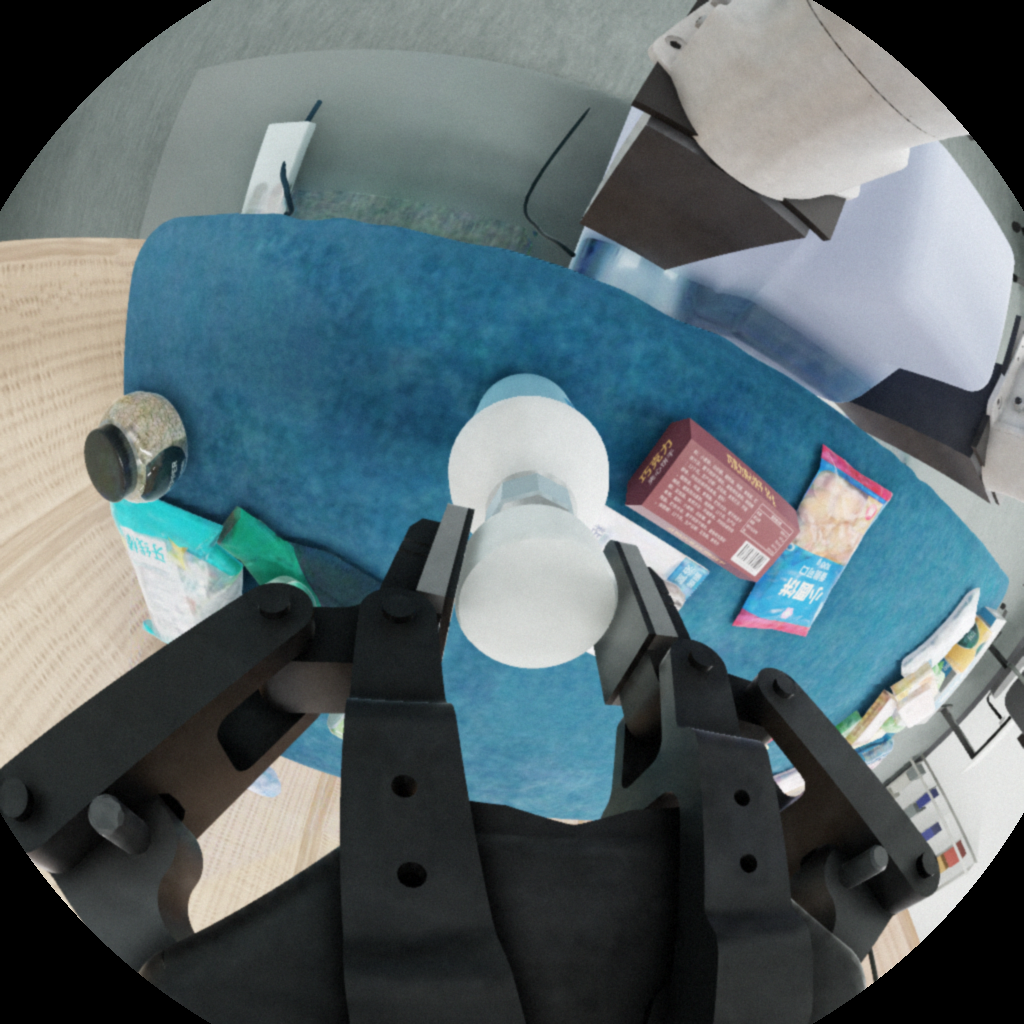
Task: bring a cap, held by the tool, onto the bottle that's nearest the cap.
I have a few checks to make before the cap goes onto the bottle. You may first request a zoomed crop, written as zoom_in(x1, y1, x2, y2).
zoom_in(400, 400, 680, 680)
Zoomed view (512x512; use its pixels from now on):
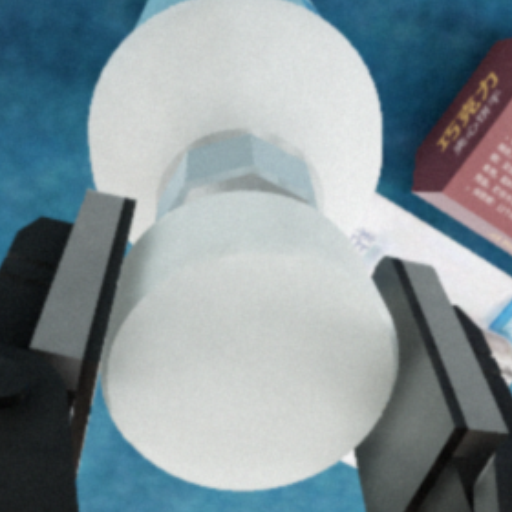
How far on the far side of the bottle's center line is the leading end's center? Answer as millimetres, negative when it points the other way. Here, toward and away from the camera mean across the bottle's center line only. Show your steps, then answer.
Leading end at (241, 313), bottle at (241, 246)
Gap along the axis ≈ 26.5 mm
Pushed straight on, it lands at (237, 223)
Its miss has a component of 22.9 px towards the camera
Scale that way ≈ 5.15 px/mm
Offset = 22.9 / 5.15 = 4.4 mm
=> -4.4
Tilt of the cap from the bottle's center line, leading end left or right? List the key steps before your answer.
Leading end at (241, 313)
10 mm back along its center line: (247, 352)
If it were straight, that would be at (243, 359)
The difference has a component of 4.0 px right
At about 7.92 px/mm, that's 4.0 / 7.92 = 0.5 mm
Its back end leans asin(0.5 / 10) = 3° that way, so its leading end points left
=> left
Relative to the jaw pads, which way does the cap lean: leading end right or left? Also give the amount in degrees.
1 degree left
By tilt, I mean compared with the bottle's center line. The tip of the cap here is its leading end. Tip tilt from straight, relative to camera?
6° away from the camera.
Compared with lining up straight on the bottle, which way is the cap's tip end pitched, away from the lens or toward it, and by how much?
Away from the lens, 6°
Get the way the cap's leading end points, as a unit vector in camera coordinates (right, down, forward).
[-0.03, -0.35, 0.93]
